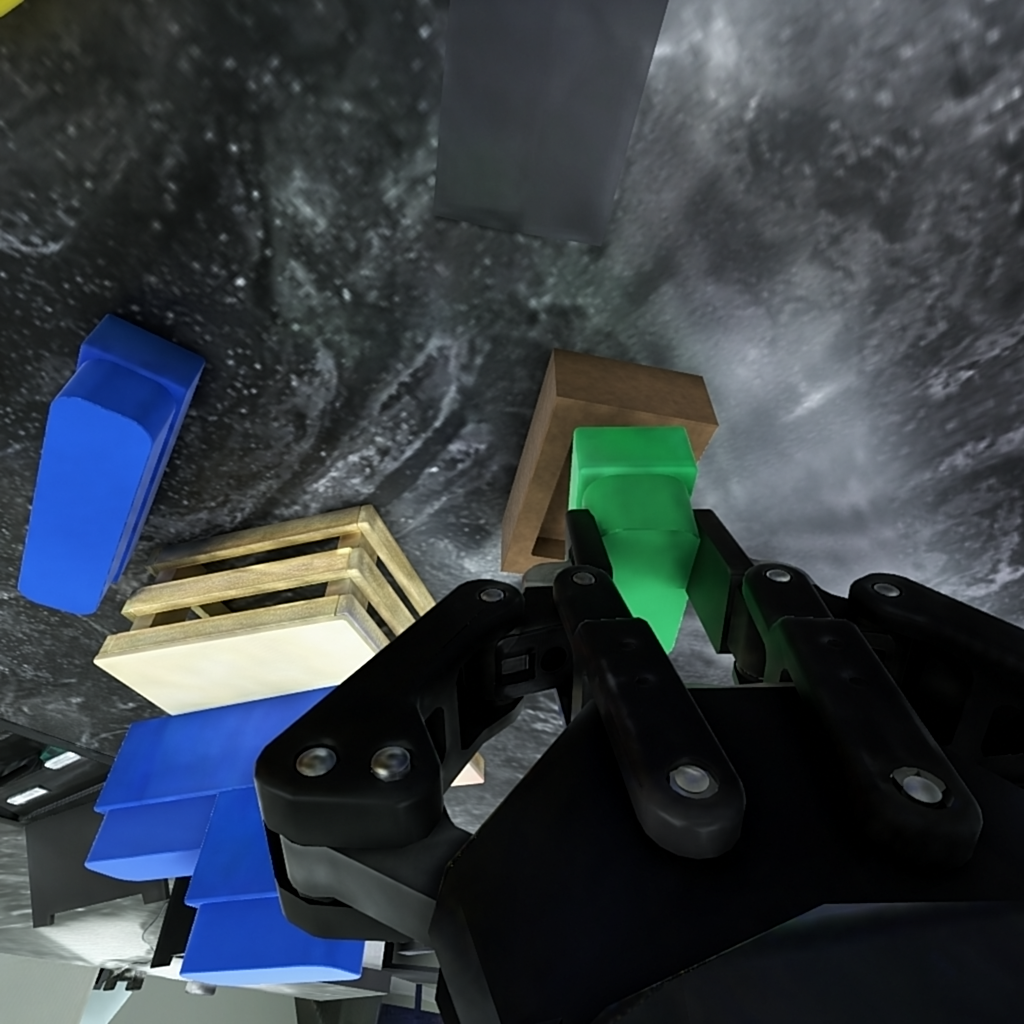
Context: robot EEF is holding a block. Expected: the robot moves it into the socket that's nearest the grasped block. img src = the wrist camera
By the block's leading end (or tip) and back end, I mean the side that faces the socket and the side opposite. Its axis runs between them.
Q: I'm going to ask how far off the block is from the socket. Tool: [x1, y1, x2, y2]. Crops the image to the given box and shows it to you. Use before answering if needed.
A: [420, 230, 840, 650]
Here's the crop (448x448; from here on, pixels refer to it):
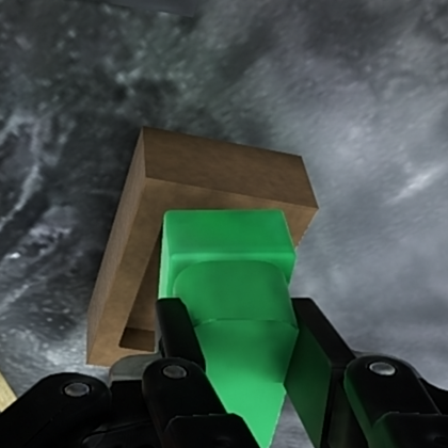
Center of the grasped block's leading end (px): (211, 294)
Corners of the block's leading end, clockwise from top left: (164, 209), (283, 208), (249, 362), (153, 363)
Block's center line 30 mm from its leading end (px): (224, 373)
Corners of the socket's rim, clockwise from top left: (165, 215), (266, 232), (201, 359), (117, 347)
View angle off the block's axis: 45 degrees
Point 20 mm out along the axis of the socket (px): (190, 340)
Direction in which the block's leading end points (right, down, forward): [0.00, -0.71, 0.71]
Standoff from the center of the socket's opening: 19.9 mm
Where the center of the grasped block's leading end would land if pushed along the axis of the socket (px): (205, 249)

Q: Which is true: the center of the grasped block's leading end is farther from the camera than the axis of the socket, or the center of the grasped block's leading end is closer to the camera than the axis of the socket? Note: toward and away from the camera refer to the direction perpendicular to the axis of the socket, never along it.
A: Closer

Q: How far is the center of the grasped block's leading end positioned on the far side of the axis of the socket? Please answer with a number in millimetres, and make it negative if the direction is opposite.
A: -19.8

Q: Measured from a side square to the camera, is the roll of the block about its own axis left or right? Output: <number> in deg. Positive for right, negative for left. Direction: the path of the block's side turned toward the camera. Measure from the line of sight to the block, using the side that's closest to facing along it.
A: 13

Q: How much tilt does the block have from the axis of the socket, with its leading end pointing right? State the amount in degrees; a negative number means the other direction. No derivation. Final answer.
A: -1

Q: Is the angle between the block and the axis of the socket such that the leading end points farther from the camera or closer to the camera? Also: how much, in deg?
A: Farther, 1 degree

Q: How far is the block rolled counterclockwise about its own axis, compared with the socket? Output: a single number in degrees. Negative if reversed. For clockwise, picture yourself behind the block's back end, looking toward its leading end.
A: 13

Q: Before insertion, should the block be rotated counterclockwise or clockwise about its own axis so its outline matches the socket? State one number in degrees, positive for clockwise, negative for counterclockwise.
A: 13

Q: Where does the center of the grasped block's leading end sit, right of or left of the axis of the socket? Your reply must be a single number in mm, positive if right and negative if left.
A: 8.2

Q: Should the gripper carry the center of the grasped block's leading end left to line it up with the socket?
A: Yes
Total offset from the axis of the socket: 21.4 mm
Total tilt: 2 degrees
